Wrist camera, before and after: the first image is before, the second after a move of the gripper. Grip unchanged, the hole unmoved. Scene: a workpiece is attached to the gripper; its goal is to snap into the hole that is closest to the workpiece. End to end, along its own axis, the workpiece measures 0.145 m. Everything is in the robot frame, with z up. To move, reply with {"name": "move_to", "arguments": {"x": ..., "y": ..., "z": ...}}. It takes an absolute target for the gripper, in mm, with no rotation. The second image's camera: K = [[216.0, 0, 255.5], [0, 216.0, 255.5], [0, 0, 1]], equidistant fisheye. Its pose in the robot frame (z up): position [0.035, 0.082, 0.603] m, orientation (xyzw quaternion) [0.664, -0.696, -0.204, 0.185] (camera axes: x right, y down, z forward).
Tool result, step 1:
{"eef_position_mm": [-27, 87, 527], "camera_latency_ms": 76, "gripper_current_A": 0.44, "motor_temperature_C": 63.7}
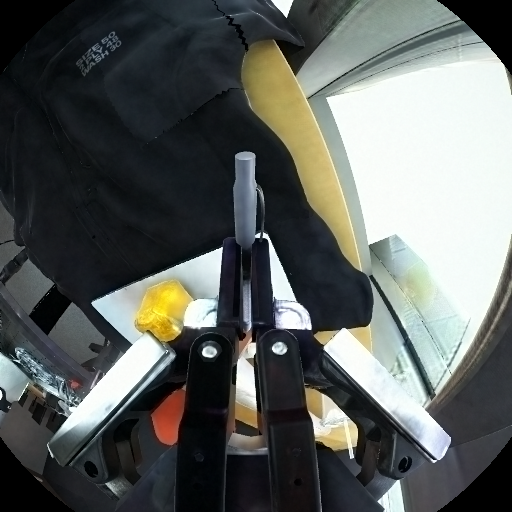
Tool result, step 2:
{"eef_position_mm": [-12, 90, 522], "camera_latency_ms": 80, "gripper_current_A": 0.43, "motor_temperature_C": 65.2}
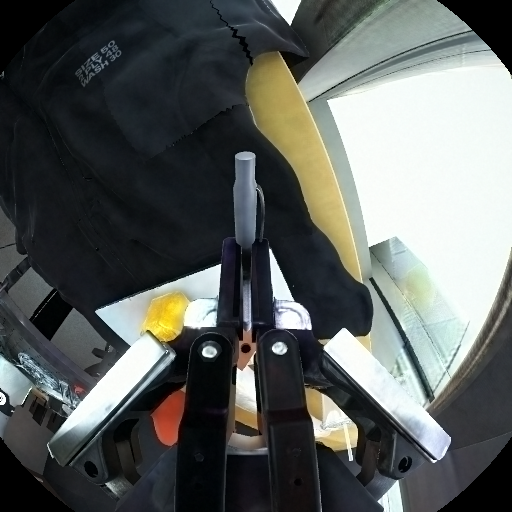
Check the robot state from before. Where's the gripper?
[-12, 90, 522]
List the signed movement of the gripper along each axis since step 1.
[15, 3, -5]
